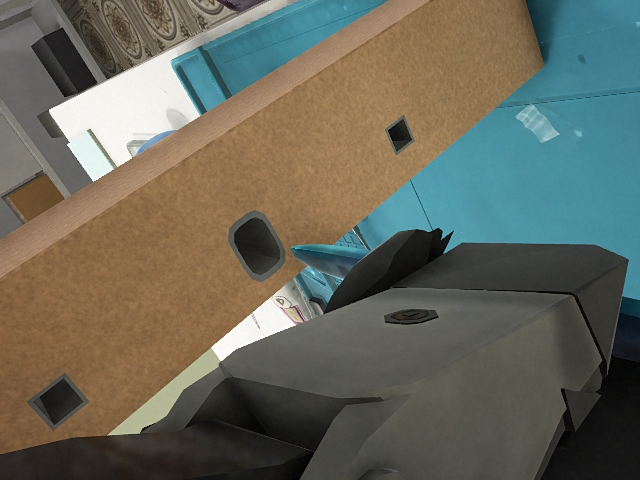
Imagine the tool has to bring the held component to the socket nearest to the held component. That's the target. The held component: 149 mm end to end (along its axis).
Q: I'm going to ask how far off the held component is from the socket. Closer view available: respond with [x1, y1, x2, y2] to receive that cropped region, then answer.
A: [170, 140, 370, 340]
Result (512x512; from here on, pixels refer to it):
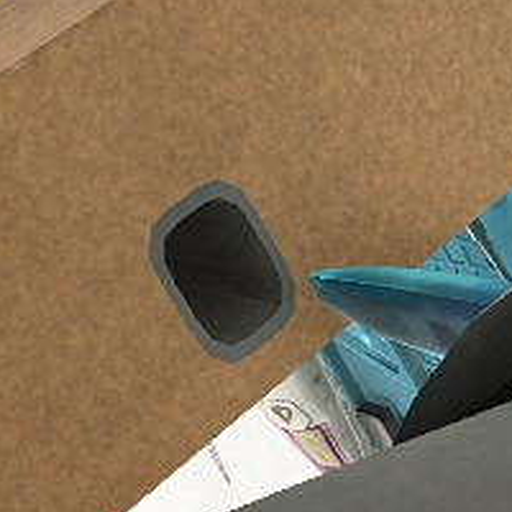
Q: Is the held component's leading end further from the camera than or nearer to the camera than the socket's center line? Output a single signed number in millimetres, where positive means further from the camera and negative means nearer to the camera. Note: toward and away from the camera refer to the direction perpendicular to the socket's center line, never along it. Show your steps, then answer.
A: Leading end at (320,288), socket at (224,272)
Gap along the axis ≈ 3.8 mm
Pushed straight in, it lands at (298,283)
Its miss has a component of 74.2 px further from the camera
Scale that way ≈ 9.57 px/mm
Offset = 74.2 / 9.57 = 7.8 mm
Answer: 7.8
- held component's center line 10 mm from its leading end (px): (384,303)
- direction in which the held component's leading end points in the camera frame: [-0.57, -0.10, 0.81]
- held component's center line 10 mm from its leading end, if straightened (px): (384,302)
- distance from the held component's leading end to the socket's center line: 7.8 mm
